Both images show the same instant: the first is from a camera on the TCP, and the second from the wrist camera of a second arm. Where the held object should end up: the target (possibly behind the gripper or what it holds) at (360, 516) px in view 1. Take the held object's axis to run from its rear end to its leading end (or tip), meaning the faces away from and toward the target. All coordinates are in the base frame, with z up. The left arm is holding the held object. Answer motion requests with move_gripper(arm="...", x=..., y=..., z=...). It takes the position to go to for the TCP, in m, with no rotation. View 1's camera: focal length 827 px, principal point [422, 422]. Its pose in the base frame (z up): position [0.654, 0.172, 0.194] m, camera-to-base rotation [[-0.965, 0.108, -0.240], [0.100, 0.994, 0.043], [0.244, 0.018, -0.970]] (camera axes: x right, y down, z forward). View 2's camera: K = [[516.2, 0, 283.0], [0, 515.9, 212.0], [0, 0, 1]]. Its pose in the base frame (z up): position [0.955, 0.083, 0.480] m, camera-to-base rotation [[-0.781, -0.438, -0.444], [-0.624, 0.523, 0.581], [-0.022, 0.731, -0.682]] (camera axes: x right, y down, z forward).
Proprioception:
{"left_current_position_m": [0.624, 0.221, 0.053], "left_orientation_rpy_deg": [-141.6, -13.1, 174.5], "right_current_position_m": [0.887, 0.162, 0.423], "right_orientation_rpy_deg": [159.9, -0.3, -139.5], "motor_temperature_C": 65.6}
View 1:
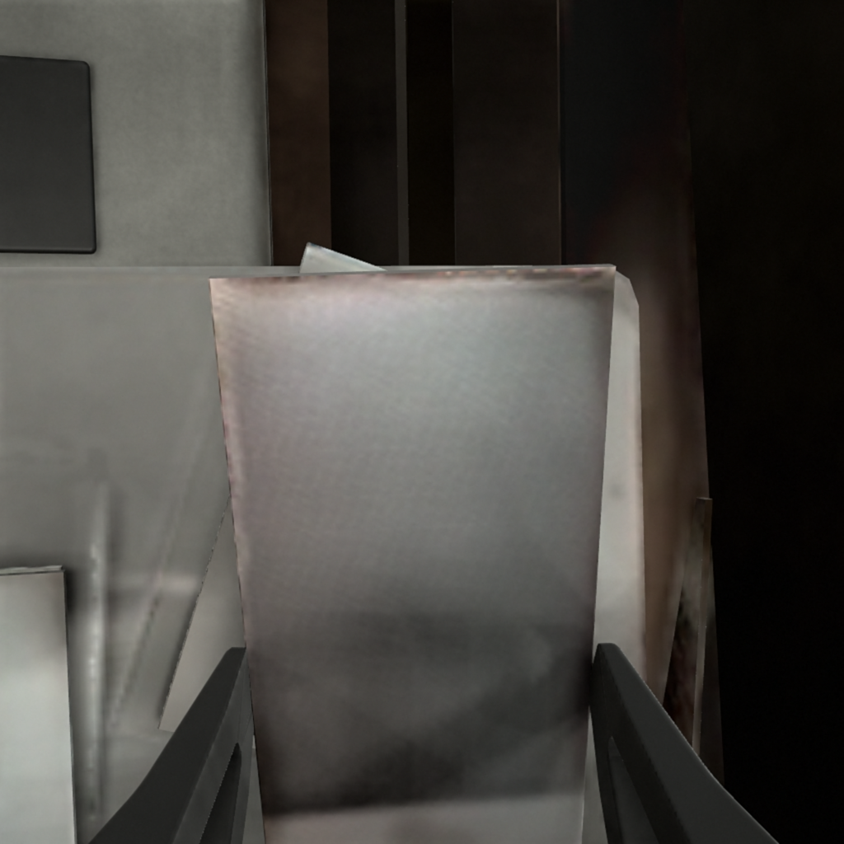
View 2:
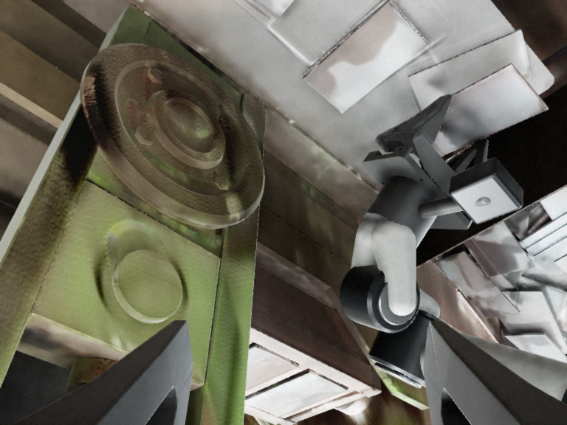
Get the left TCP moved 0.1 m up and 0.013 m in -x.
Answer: move_gripper(arm="left", x=0.611, y=0.221, z=0.153)

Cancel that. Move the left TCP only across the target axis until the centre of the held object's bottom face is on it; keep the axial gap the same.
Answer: move_gripper(arm="left", x=0.625, y=0.213, z=0.053)
